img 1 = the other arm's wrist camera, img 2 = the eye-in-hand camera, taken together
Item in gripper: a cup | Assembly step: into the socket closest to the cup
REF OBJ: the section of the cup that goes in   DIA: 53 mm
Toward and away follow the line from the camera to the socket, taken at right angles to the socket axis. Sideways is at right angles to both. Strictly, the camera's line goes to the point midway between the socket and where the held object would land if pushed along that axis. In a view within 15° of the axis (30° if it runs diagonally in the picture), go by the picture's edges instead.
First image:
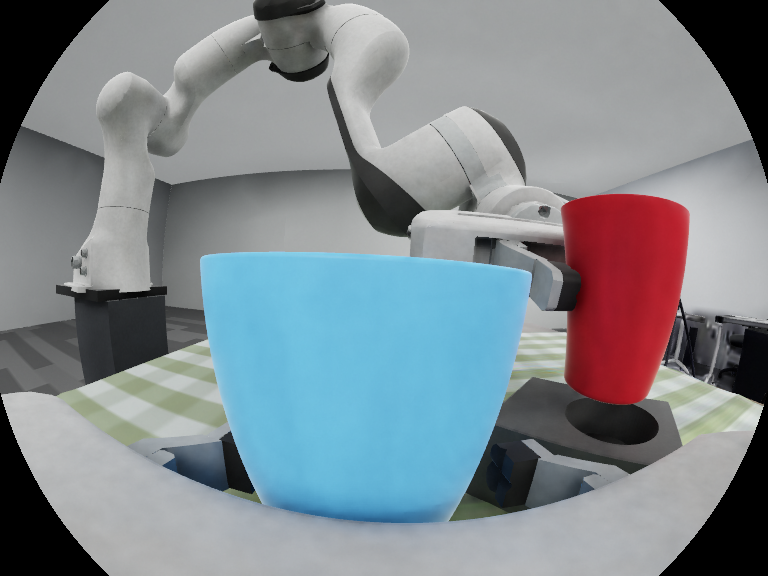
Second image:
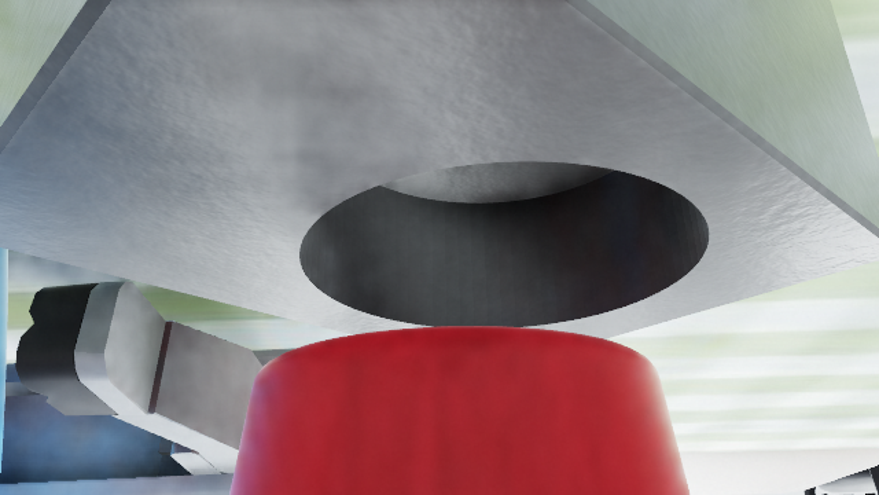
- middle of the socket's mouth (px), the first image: (612, 417)
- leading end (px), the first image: (605, 384)
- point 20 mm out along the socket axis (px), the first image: (623, 380)
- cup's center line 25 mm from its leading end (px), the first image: (617, 335)
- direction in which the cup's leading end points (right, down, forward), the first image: [-0.04, 0.99, 0.10]
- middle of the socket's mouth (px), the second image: (500, 265)
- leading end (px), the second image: (455, 374)
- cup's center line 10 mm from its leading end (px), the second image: (457, 459)
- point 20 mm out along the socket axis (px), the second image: (509, 411)
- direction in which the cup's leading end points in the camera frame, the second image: [-0.02, -0.93, 0.37]
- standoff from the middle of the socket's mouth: 16.4 mm
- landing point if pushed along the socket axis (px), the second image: (451, 250)
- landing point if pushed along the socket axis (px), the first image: (597, 415)
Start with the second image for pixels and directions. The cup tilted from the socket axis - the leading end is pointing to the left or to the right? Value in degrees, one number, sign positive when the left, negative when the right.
0
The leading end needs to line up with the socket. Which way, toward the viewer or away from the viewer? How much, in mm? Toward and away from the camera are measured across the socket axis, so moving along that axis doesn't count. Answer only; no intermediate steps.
5.6 mm away
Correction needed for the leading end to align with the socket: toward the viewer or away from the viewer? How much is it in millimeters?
5.6 mm away
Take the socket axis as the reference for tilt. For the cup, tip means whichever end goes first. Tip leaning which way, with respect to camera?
Toward the camera.
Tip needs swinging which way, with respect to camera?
Away from the camera.
